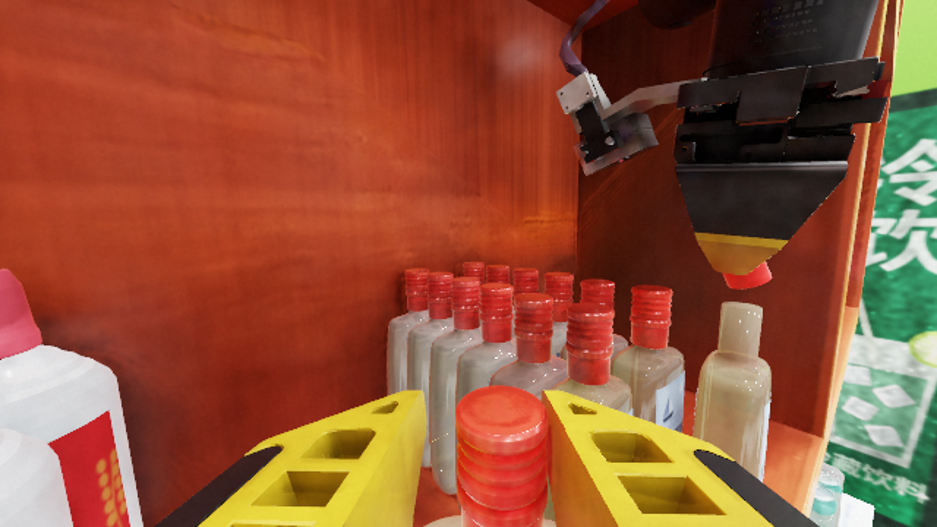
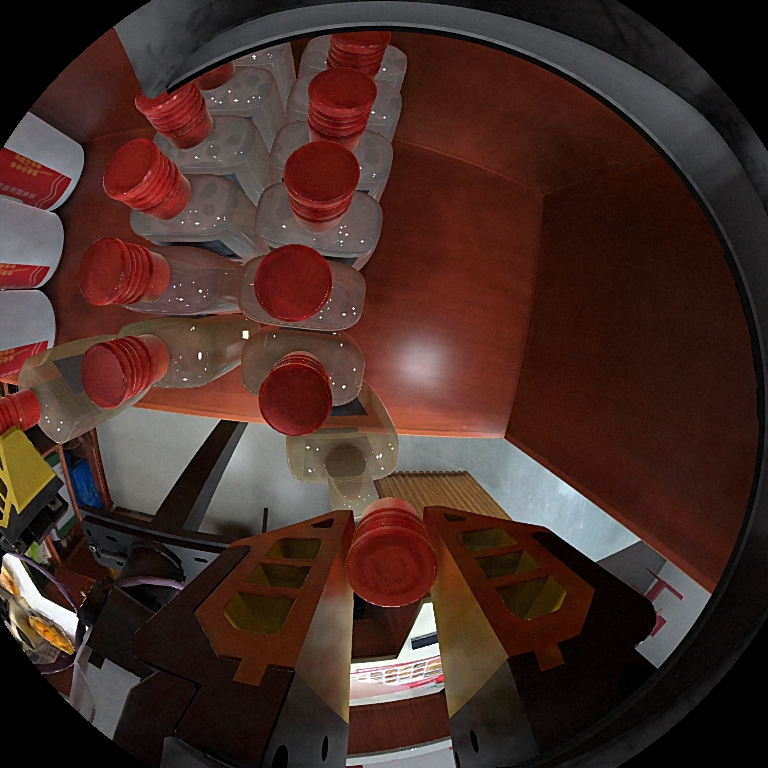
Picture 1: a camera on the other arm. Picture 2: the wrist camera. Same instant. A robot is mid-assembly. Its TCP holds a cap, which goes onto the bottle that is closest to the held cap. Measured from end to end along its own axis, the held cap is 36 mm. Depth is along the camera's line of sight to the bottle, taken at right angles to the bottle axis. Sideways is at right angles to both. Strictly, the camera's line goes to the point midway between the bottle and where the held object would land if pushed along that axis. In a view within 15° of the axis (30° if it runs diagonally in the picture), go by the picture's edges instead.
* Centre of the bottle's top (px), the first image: (741, 306)
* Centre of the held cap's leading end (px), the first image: (749, 282)
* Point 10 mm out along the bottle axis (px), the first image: (743, 289)
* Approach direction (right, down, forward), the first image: [0.02, 0.99, 0.14]
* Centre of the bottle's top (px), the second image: (355, 502)
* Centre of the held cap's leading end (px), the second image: (390, 524)
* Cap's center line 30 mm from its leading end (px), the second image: (391, 561)
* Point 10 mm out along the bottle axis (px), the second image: (359, 519)
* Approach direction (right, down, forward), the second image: [-0.22, -0.24, 0.95]
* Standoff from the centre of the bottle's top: 12.8 mm
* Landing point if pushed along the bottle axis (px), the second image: (382, 504)
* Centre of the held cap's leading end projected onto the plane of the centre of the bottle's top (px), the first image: (747, 303)
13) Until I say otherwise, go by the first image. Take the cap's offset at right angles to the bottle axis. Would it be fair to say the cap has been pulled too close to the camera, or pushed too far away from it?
pushed
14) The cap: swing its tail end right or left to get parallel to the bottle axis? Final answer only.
Right
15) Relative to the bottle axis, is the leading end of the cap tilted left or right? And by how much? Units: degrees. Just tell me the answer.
Right, 21 deg
